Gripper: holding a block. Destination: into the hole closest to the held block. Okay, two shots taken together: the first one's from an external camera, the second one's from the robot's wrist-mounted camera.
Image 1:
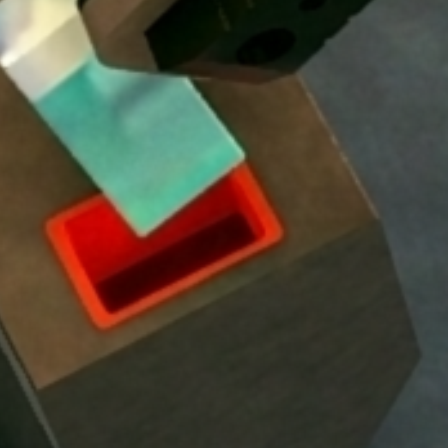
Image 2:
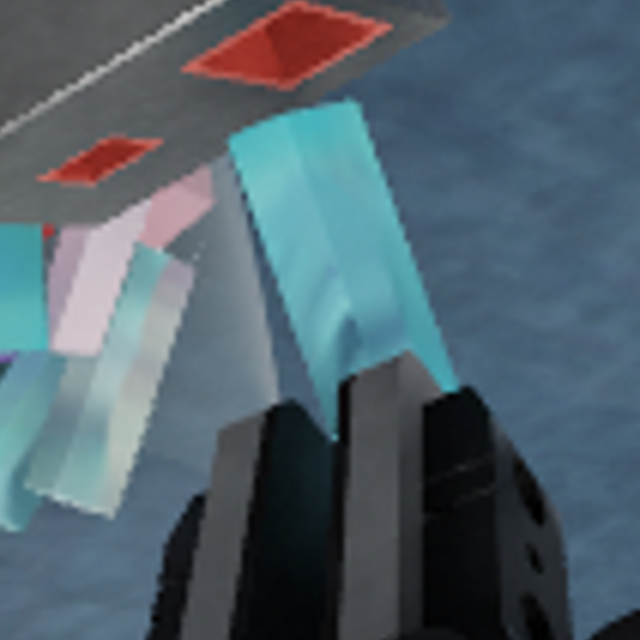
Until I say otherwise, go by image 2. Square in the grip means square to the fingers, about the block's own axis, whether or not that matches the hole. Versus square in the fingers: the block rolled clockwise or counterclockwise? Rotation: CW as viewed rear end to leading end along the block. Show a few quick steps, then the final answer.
Across its leading end, its midline runs from (263, 128) to (320, 105)
Square in the fingers, that would run from (260, 129) to (324, 104)
So it's rolled about 14° counterclockwise
Answer: counterclockwise
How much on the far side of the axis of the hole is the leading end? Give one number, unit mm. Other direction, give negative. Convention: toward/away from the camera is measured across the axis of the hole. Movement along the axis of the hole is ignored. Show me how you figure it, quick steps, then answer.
Image 2: leading end at (292, 116), hole at (291, 47)
Image 1: leading end at (177, 176), hole at (163, 229)
Let g be the gap along the axis, d the offset away from image 2's camera, and s the offset to the right in image 2
s ≈ -2.8 mm
In image 2 it looks 6.5 mm out along the axis: 0.95 g + 0.31 d = 6.5
In image 1 it looks 3.5 mm across the axis (right is positive): -0.96 d - 0.29 s = 3.5
Solving: g = 7.8 mm, d = -2.8 mm
Answer: -2.8
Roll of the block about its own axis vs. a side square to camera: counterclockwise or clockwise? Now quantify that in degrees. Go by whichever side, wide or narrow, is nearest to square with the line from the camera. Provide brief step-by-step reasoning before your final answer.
Across its leading end, its midline runs from (263, 128) to (320, 105)
Square to the camera, that would run from (257, 129) to (326, 104)
So it's rolled about 33° counterclockwise
Answer: counterclockwise, 33 degrees
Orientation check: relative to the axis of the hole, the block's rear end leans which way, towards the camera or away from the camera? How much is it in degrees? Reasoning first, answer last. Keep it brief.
If it were straight, the block would be seen about 74° from end-on
It's seen about 85° from end-on
Its rear end leans 85 - 74 = 11° away from the camera, so its leading end points towards the camera
Answer: away, 11 degrees
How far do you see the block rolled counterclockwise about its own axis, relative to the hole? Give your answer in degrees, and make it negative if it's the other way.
8
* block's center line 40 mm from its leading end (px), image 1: (48, 11)
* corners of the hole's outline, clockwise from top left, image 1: (59, 224), (218, 143), (268, 235), (108, 316)
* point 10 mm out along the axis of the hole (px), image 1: (150, 194)
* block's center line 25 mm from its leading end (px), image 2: (375, 349)
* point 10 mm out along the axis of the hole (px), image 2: (328, 132)
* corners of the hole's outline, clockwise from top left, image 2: (194, 66), (294, 6), (380, 28), (288, 83)
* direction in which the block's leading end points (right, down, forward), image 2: [-0.34, -0.94, 0.05]
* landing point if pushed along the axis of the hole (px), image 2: (263, 50)
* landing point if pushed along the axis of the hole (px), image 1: (187, 204)
